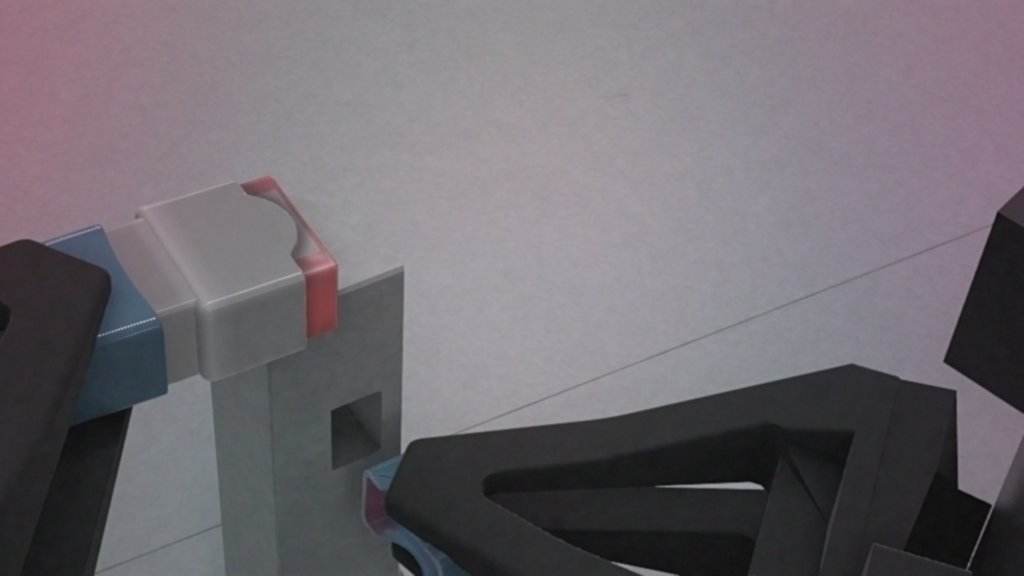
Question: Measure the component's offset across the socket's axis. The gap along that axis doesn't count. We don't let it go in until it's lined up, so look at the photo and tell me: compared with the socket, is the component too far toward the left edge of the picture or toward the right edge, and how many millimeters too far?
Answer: Toward the left edge, 1.6 mm
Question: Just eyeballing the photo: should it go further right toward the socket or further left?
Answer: It should go further right.
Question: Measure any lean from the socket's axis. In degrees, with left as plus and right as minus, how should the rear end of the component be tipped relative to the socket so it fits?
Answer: +2°
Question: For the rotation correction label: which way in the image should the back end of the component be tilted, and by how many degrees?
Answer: Left, 2°
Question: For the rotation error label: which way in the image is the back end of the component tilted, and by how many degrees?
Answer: Right, 2°
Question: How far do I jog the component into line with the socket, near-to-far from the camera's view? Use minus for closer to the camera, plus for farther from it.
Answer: -0.7 mm
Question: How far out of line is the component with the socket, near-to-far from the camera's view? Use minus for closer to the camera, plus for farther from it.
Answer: +0.7 mm
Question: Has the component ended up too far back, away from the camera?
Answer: Yes
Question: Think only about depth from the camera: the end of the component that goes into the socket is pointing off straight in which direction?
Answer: Toward the camera
